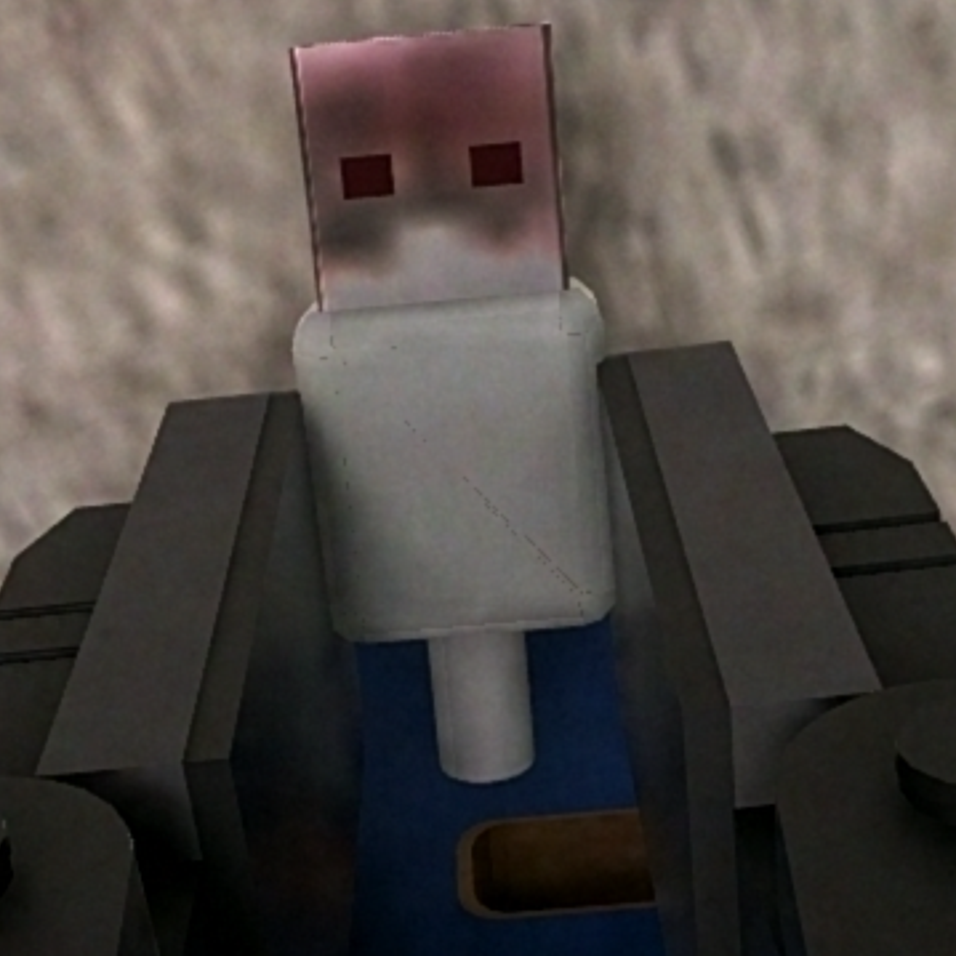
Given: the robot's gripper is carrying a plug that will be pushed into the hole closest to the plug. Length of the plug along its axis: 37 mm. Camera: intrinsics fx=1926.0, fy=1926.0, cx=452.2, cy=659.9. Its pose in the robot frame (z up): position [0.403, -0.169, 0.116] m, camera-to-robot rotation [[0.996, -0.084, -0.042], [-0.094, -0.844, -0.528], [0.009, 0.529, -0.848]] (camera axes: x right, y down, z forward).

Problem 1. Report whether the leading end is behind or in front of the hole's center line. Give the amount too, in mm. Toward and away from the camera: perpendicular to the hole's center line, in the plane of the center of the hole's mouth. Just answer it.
behind, 2 mm

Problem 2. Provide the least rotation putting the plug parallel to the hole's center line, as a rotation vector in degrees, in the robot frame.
[13, 0, 0]

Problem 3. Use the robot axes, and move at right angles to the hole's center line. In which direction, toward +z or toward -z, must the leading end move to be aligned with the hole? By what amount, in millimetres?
+z, 2 mm

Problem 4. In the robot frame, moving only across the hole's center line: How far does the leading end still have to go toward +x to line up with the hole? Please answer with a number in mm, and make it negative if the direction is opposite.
7

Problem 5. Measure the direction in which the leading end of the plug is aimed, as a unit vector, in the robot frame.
[0.00, -0.98, 0.22]

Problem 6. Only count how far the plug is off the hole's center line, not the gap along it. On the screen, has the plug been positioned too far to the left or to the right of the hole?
It has been positioned too far to the left.

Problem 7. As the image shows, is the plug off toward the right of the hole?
No

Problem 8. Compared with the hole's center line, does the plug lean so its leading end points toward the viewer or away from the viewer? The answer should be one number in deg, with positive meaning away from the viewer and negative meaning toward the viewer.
-13

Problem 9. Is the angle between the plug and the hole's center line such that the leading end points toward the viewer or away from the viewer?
toward
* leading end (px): (487, 766)
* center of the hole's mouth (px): (619, 857)
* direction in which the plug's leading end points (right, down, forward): [0.09, 0.94, 0.33]
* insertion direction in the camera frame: [0.09, 0.84, 0.53]
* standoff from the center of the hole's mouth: 5 mm
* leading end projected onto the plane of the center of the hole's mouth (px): (496, 848)
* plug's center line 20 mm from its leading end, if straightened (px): (452, 420)
